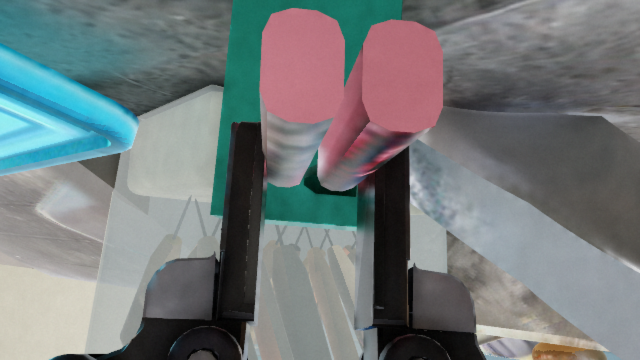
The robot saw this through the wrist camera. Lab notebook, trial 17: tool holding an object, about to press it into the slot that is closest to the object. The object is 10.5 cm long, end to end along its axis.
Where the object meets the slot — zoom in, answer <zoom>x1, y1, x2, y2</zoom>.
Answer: <zoom>210, 50, 430, 270</zoom>
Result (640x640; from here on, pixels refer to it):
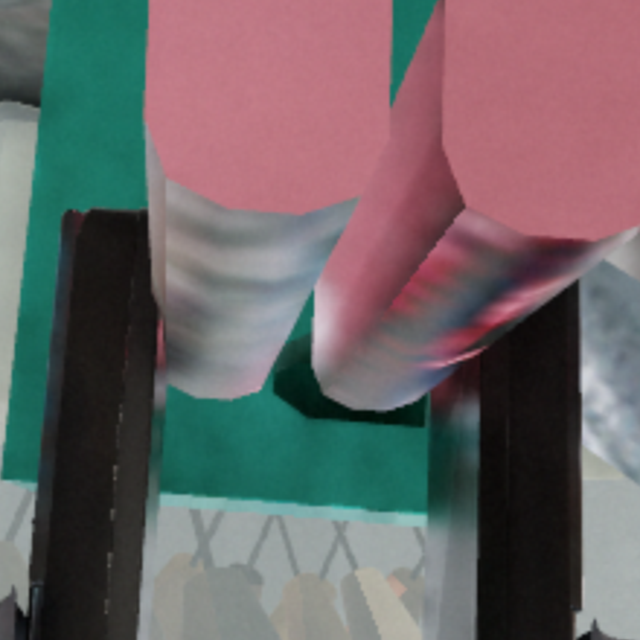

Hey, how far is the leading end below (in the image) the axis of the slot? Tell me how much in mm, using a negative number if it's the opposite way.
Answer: -0.5

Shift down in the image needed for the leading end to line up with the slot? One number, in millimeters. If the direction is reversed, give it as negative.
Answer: 0.5

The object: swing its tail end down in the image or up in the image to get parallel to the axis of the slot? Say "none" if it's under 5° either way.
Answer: none

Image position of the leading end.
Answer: x=275, y=372

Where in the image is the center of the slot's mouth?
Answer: x=372, y=378

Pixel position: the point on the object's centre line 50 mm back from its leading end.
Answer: x=318, y=288

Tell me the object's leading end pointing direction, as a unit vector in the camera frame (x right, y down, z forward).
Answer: [-0.10, 0.13, 0.99]

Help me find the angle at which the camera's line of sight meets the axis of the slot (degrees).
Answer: 10°

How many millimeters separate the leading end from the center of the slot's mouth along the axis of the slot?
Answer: Can't tell exactly from nearly end-on: about 0 to 7 mm. A look from the side would help.

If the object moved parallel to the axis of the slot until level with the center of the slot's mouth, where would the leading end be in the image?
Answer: x=274, y=373
